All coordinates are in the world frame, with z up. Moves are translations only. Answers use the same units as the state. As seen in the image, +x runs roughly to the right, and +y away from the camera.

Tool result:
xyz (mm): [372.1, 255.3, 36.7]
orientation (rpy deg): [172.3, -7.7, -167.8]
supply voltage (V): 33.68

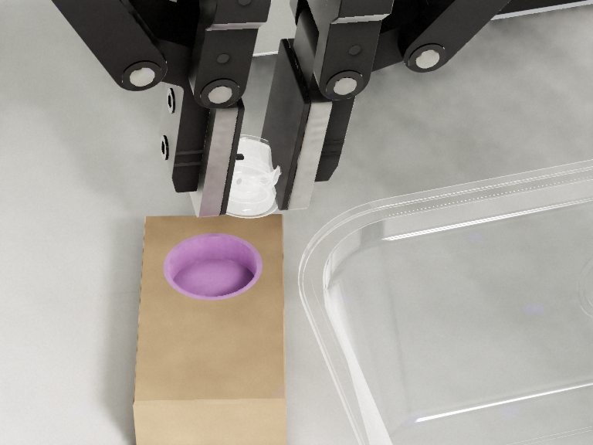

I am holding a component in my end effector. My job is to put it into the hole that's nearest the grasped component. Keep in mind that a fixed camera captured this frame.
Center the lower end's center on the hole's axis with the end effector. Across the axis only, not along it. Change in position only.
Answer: [-7.3, -6.7, 0.0]
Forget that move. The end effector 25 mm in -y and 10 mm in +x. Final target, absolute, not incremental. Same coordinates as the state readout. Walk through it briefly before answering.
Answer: Now at [372.1, 255.3, 36.7]
Move by [10.0, -25.0, 0.0]
x: 372.1 + 10.0 = 382.1
y: 255.3 - 25.0 = 230.3
z: 36.7 + 0.0 = 36.7
Answer: [382.1, 230.3, 36.7]
